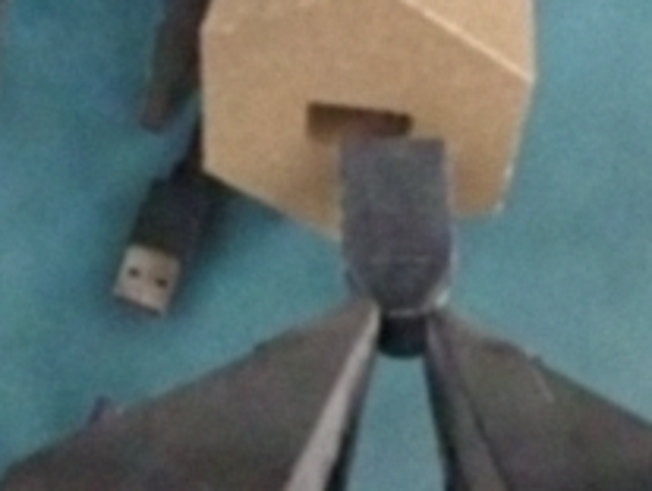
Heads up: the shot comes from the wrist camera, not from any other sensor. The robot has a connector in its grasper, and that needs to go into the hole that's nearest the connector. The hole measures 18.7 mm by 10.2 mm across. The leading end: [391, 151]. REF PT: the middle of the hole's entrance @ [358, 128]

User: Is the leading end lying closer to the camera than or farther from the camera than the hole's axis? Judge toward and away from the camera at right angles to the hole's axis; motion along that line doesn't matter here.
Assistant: closer

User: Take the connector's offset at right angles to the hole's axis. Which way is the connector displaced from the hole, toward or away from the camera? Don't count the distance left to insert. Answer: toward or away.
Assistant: toward

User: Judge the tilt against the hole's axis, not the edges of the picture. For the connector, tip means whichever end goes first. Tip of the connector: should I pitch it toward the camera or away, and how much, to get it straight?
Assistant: Away, 11.7°

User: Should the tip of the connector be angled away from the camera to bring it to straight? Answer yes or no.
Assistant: yes

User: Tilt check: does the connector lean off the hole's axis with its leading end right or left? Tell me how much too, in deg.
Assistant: 8.6 degrees left

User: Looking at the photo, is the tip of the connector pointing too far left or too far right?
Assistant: It's pointing too far left.

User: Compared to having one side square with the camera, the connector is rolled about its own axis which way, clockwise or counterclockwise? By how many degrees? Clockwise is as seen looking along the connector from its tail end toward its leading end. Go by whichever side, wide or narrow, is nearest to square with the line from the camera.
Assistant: 5.2 degrees clockwise
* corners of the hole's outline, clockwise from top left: [306, 99], [415, 114], [408, 156], [303, 142]
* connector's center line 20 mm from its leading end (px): [397, 261]
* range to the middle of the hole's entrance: 18.7 cm
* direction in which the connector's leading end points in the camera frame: [-0.06, -0.85, 0.53]
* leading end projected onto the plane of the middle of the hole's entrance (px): [396, 107]
